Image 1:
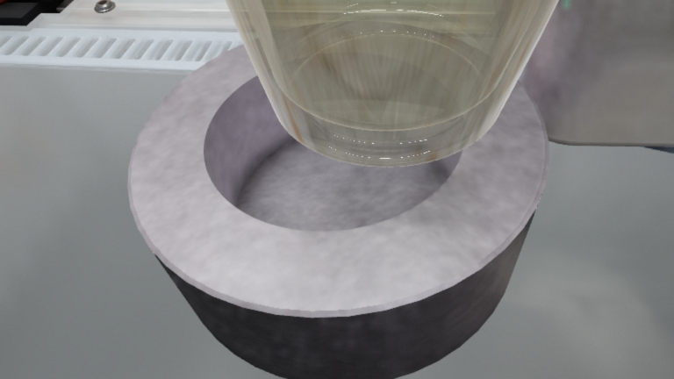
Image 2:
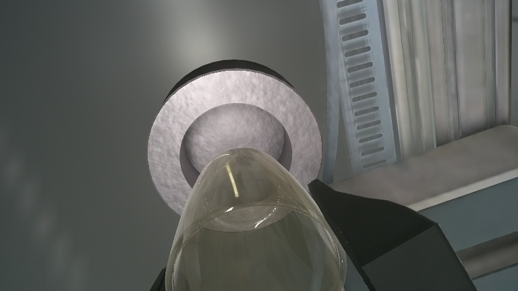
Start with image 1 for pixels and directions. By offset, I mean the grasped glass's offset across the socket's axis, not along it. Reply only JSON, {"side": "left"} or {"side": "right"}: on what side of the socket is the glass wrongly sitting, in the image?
{"side": "right"}
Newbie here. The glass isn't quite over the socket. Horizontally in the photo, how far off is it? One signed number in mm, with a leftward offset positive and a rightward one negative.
-14.2 mm
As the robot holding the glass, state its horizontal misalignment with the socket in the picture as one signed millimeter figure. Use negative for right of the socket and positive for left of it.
-14.2 mm
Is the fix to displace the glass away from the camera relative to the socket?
Yes
